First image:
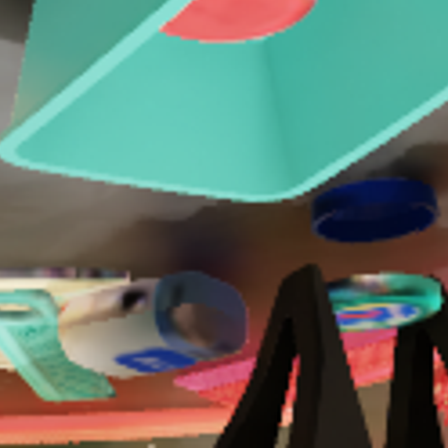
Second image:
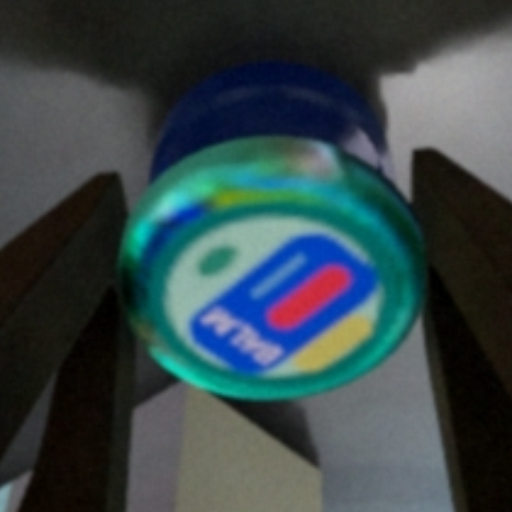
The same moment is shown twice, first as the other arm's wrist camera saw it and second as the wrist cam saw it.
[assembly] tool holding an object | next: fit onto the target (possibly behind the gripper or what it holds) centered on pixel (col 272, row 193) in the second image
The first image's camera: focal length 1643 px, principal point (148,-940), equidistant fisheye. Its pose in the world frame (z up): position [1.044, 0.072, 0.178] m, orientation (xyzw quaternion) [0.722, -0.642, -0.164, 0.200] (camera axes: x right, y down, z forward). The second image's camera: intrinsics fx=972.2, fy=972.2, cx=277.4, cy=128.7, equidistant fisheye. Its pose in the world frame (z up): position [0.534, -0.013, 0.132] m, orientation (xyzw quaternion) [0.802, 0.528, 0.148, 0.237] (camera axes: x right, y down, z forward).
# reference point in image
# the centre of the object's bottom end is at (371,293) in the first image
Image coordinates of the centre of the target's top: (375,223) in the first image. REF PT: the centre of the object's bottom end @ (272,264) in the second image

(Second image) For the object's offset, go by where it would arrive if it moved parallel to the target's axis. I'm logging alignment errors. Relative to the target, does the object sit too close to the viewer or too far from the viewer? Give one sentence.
It sits too close to the viewer.
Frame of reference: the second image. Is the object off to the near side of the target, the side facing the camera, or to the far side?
near
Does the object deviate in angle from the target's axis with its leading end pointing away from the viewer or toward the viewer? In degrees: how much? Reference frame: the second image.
1° away
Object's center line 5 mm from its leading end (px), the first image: (372,310)
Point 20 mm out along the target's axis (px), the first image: (382,288)
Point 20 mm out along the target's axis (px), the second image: (269,289)
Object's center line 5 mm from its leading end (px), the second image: (273,292)
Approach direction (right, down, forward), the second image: [0.01, -0.54, 0.84]
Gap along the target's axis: 20.2 mm
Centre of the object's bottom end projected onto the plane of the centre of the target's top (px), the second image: (275,168)
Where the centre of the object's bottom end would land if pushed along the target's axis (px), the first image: (364,227)
